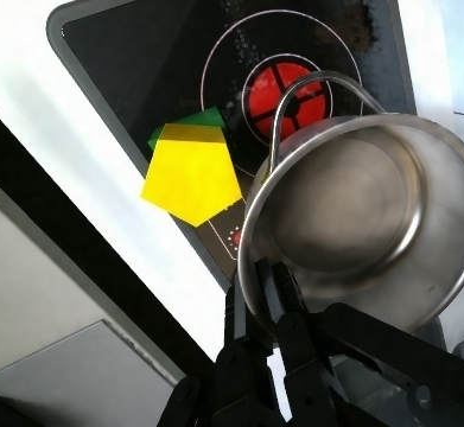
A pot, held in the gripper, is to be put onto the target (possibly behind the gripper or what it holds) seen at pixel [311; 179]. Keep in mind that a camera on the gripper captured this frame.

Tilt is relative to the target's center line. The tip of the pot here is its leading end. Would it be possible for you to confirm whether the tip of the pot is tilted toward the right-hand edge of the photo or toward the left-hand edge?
It is tilted toward the right-hand edge.

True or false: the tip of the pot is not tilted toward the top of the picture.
True

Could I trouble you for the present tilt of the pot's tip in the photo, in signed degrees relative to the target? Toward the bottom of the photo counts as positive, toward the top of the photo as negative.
+2°

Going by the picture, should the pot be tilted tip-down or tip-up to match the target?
tip-up
